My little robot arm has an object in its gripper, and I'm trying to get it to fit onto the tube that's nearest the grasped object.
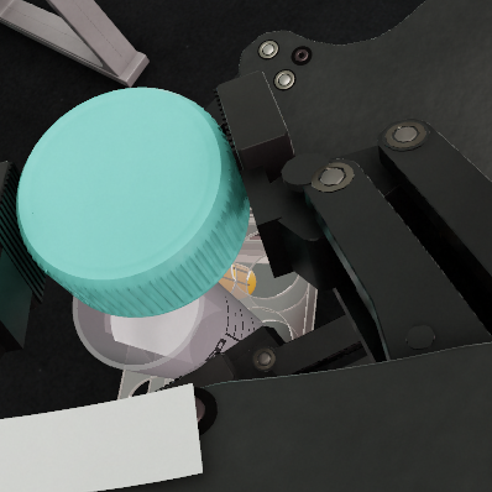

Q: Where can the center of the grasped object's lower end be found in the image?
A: (144, 215)
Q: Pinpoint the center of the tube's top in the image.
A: (135, 301)
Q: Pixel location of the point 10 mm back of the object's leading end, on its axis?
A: (123, 188)
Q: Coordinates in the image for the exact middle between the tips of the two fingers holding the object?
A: (123, 146)
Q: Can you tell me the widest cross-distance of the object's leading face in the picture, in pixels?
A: 211 px
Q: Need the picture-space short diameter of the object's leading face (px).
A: 182 px
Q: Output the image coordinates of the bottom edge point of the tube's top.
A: (135, 371)
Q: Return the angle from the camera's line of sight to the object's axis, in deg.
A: 30°
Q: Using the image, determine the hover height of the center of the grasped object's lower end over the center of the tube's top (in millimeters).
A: 24.9 mm
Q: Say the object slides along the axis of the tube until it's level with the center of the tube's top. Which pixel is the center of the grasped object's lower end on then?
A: (187, 256)
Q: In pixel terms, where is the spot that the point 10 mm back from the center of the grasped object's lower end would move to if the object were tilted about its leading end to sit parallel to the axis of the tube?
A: (120, 193)
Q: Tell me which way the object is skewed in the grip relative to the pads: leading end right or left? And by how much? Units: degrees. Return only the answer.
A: Right, 1°
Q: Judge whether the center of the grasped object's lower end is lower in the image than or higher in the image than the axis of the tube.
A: Higher
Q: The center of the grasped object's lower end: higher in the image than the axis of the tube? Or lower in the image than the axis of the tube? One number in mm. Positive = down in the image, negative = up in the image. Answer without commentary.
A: -8.3
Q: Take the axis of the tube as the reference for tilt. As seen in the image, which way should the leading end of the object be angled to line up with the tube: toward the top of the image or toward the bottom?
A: top
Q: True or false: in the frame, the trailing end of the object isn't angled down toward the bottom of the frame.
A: True
